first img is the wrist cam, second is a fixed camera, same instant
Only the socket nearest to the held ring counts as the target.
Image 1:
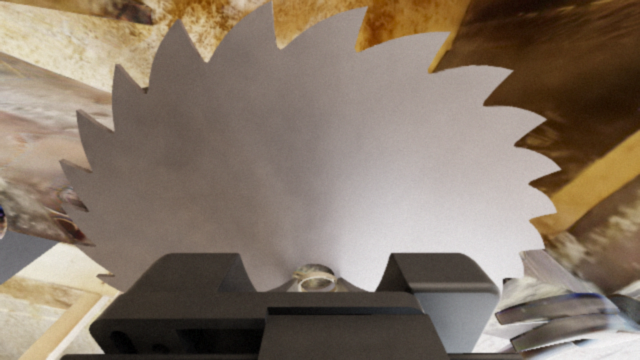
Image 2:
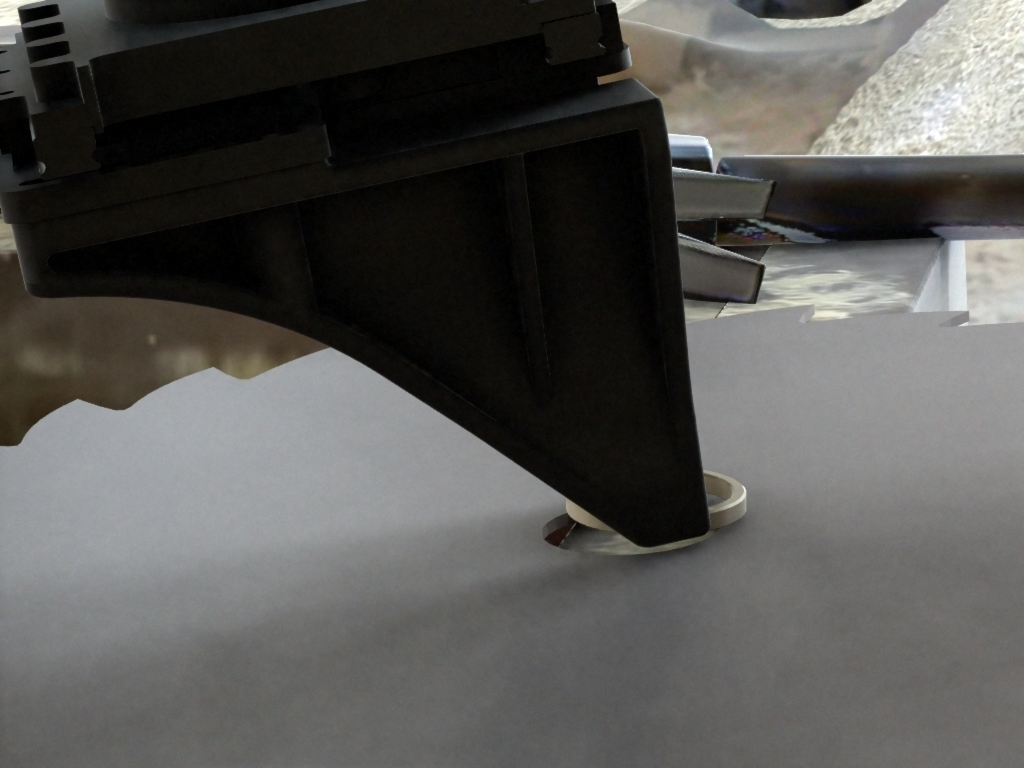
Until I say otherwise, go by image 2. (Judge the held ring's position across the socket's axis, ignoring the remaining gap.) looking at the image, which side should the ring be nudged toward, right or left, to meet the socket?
left

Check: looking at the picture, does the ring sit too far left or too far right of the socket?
Too far right

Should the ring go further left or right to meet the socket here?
left

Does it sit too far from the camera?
Yes.

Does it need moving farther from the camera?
No.

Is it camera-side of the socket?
No.

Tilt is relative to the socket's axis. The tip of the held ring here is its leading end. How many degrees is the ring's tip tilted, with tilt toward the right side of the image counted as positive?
-3°
